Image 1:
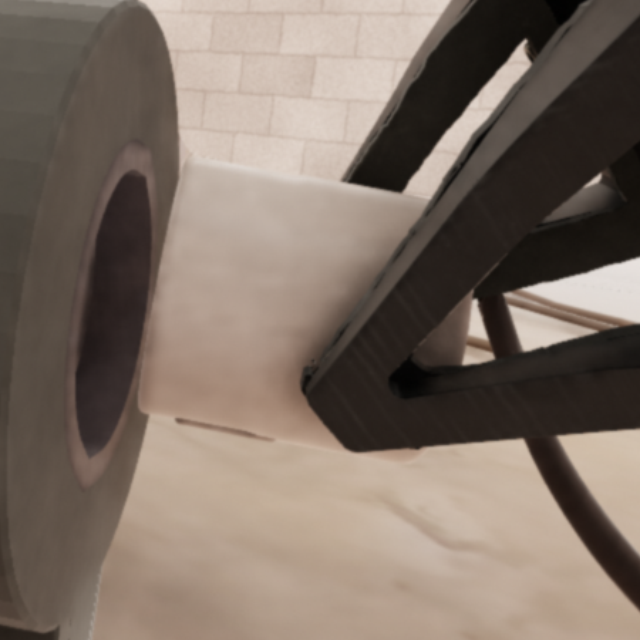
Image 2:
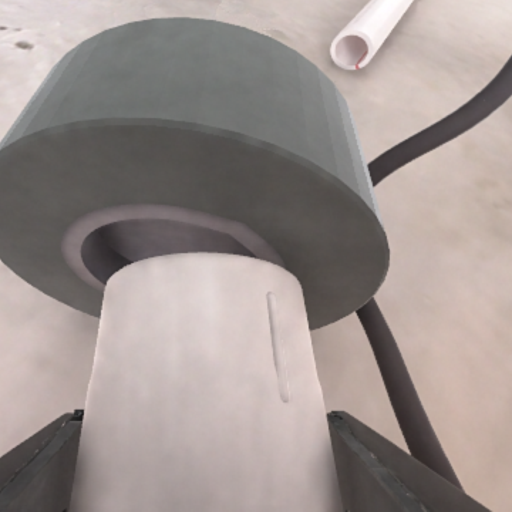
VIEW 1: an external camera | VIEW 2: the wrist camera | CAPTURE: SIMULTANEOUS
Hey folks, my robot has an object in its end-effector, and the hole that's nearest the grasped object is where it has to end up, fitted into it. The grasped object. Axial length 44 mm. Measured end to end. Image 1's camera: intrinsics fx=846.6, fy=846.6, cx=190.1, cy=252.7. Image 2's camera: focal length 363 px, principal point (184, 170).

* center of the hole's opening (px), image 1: (118, 310)
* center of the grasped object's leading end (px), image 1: (162, 282)
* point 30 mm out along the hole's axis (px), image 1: (315, 338)
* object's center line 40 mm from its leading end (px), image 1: (408, 329)
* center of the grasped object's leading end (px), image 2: (202, 290)
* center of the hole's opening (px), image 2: (171, 272)
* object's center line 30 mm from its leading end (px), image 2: (204, 469)
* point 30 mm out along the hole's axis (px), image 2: (144, 425)
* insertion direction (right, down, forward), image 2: [0.14, -0.73, 0.67]
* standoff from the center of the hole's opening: 5 mm
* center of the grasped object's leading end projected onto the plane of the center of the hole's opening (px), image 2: (204, 270)
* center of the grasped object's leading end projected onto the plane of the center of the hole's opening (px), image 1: (132, 278)

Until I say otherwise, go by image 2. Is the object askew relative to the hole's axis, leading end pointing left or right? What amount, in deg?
left, 7°

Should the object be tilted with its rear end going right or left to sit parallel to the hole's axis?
left

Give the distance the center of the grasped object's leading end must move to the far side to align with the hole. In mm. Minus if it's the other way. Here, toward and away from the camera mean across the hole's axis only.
4

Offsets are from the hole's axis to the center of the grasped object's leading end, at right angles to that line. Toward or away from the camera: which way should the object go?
Away from the camera

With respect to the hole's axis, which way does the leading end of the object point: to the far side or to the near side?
near side

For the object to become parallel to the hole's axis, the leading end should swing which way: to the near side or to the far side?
far side

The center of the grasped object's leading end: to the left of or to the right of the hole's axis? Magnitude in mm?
right, 7 mm

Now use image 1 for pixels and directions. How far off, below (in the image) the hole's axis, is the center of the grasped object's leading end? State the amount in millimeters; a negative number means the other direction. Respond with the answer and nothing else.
-5

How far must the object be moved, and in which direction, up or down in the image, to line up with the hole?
5 mm down
